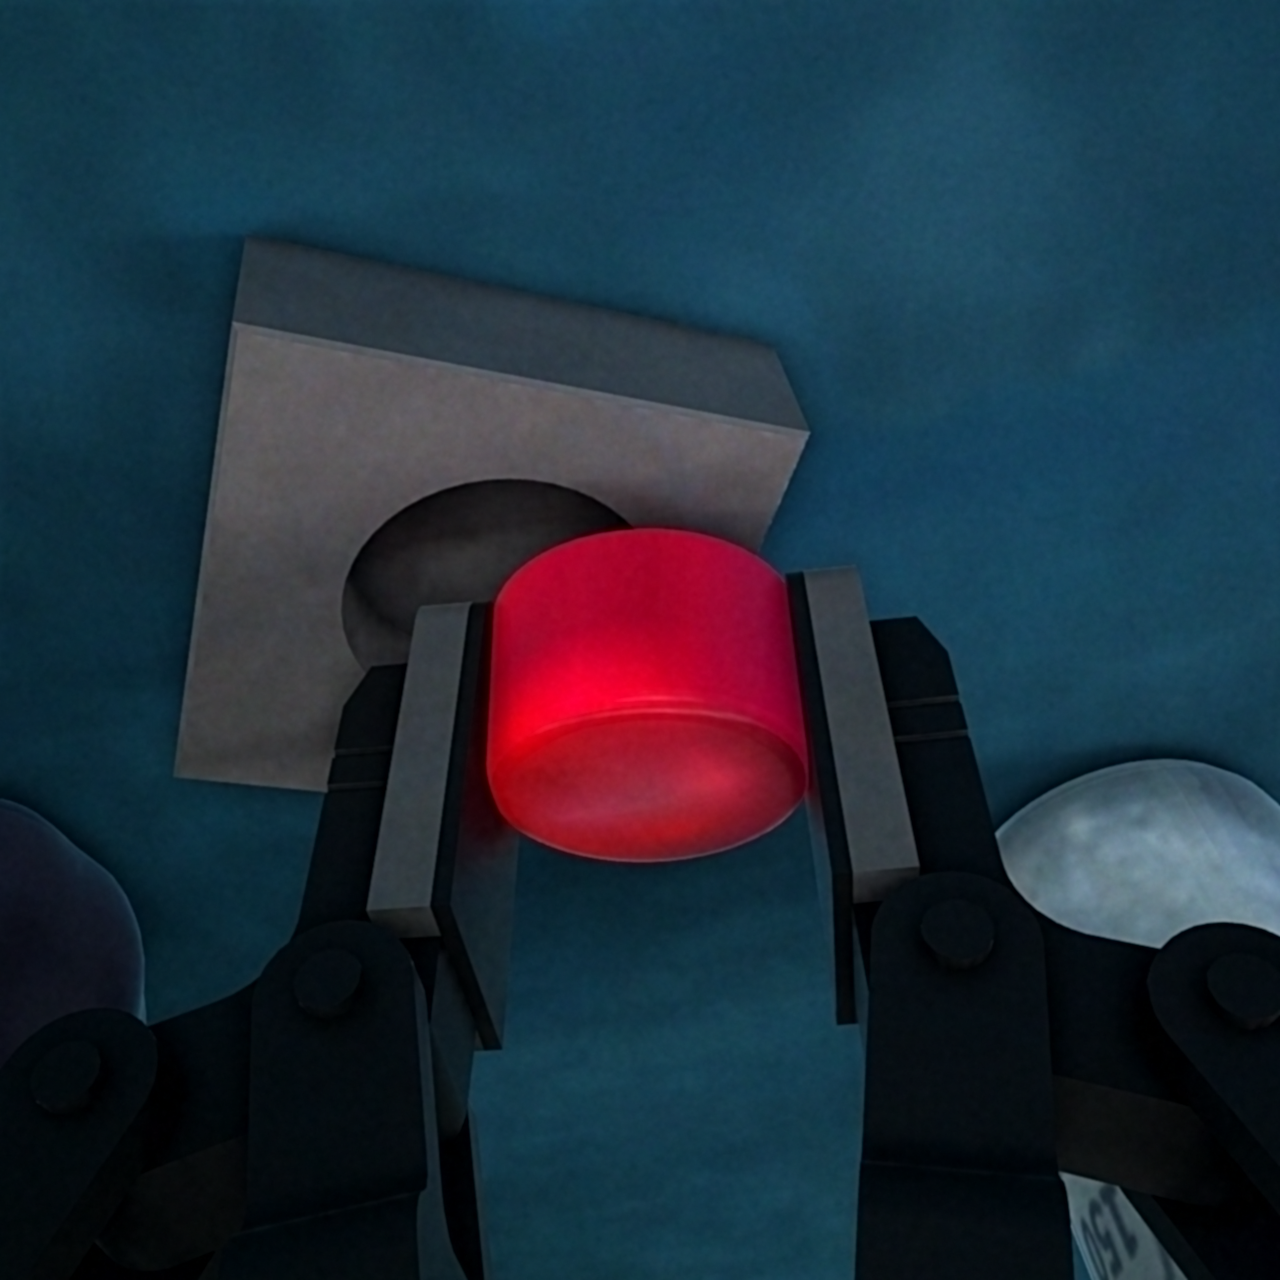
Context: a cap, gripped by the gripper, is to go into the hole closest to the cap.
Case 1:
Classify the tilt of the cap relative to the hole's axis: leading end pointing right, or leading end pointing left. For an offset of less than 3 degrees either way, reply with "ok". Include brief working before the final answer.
Leading end at (644, 625)
10 mm back along its center line: (646, 711)
If it were straight, that would be at (659, 694)
The difference has a component of 14.6 px left
At about 10.6 px/mm, that's 14.6 / 10.6 = 1.4 mm
Its rear end leans asin(1.4 / 10) = 8° that way, so its leading end points right
=> Right

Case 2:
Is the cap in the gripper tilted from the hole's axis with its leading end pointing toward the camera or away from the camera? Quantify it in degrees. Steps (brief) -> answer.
Leading end at (644, 625)
10 mm back along its center line: (646, 711)
If it were straight, that would be at (659, 694)
The difference has a component of 17.3 px away from the camera
At about 7.63 px/mm, that's 17.3 / 7.63 = 2.3 mm
Its rear end leans asin(2.3 / 10) = 13° that way, so its leading end points toward the camera
=> 13 degrees toward

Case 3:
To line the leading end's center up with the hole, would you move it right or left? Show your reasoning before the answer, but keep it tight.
Leading end at (644, 625), hole at (503, 611)
Gap along the axis ≈ 4.5 mm
Pushed straight in, it lands at (637, 597)
Its miss has a component of 134.7 px right
Scale that way ≈ 9.92 px/mm
Offset = 134.7 / 9.92 = 13.6 mm
=> Left
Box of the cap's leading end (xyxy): [493, 529, 795, 706]
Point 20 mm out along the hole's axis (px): (518, 752)
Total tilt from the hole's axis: 15 degrees
